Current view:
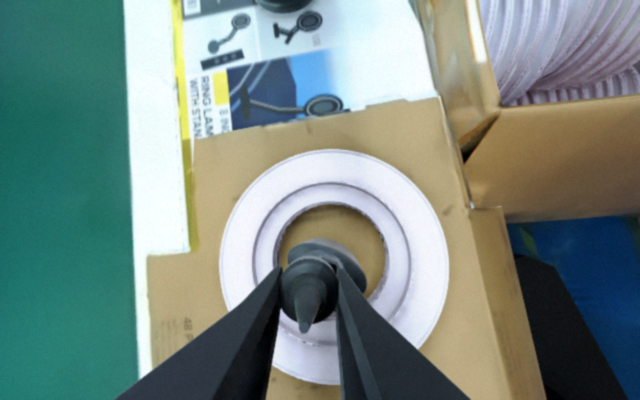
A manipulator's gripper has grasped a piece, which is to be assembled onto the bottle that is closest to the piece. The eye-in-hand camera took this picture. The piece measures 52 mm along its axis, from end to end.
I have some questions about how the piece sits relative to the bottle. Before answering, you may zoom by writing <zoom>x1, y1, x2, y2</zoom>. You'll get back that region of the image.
<zoom>230, 220, 370, 360</zoom>
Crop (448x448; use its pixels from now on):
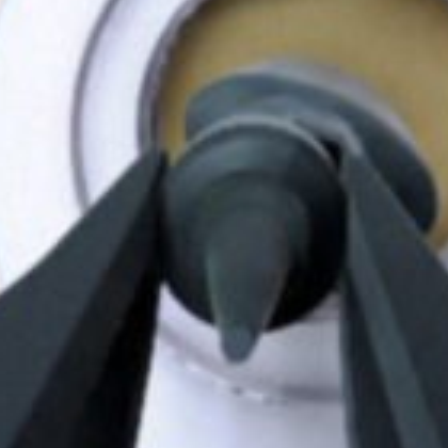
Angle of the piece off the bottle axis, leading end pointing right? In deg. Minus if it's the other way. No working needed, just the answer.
-6
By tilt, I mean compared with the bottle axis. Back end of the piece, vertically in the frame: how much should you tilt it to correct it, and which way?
2°, down
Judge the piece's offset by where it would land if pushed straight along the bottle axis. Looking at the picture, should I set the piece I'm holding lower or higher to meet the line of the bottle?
higher
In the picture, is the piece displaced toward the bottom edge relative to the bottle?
Yes
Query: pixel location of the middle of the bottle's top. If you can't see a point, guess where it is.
(300, 189)
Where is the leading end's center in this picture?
(254, 203)
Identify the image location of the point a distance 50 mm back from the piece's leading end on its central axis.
(238, 335)
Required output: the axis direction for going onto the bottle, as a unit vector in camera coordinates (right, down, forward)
[0.08, 0.12, 0.99]
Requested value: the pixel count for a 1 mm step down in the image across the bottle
6.8
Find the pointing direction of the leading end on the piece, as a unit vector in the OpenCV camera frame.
[-0.02, 0.15, 0.99]
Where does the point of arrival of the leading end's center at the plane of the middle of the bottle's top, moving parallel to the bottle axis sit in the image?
(257, 198)
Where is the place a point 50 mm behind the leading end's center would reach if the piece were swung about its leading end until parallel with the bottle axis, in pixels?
(176, 354)
